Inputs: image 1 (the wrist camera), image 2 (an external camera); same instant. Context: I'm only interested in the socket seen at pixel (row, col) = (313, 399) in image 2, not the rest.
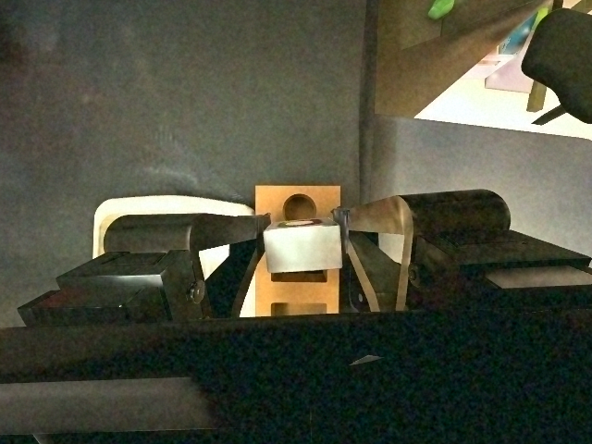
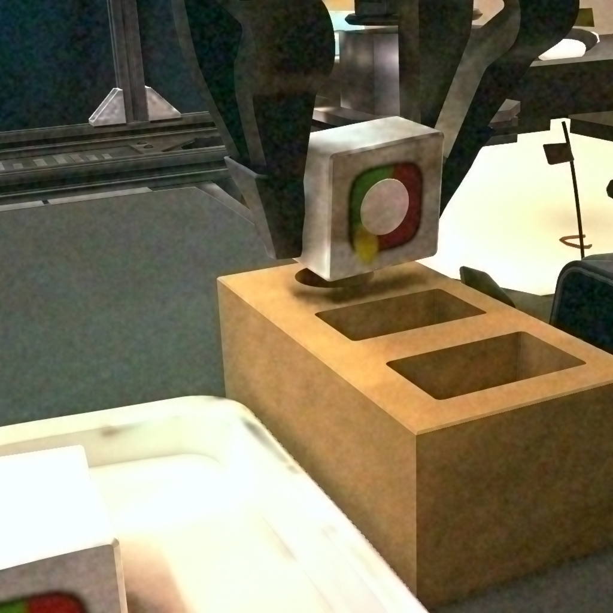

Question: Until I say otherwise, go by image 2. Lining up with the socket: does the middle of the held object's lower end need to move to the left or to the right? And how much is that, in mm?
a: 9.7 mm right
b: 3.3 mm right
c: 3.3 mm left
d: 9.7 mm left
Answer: a
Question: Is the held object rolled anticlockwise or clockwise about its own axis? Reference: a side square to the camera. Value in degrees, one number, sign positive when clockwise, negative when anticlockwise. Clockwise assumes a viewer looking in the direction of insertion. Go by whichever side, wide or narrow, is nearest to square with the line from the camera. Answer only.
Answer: -34
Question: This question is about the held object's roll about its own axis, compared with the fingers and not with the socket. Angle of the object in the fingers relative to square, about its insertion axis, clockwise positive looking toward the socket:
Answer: -2°
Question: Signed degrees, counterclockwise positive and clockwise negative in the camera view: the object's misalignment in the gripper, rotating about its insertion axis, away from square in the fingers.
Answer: 2°
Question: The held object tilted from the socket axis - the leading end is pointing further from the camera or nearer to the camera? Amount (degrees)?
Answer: further, 5 degrees
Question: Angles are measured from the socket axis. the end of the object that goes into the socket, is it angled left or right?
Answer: left
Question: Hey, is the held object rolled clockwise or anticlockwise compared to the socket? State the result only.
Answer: anticlockwise
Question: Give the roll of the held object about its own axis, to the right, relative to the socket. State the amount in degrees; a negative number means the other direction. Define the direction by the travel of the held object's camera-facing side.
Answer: 5
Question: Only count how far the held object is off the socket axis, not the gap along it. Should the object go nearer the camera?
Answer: Yes
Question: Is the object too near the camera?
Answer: No
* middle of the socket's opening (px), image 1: x=299, y=265
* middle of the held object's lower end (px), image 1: x=301, y=235
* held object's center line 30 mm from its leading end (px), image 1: x=301, y=246
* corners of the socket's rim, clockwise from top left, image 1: x=271, y=248, x=327, y=248, x=327, y=282, x=270, y=282
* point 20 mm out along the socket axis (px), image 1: x=299, y=273
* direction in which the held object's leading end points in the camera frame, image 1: [0.02, -0.13, 0.99]
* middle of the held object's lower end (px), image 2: x=363, y=257
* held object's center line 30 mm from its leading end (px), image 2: x=365, y=155
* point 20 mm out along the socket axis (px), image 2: x=398, y=241
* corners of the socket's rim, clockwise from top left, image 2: x=312, y=313, x=438, y=288, x=488, y=313, x=353, y=342
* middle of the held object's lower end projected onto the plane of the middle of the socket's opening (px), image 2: x=364, y=289
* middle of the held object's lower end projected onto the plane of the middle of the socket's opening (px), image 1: x=301, y=233
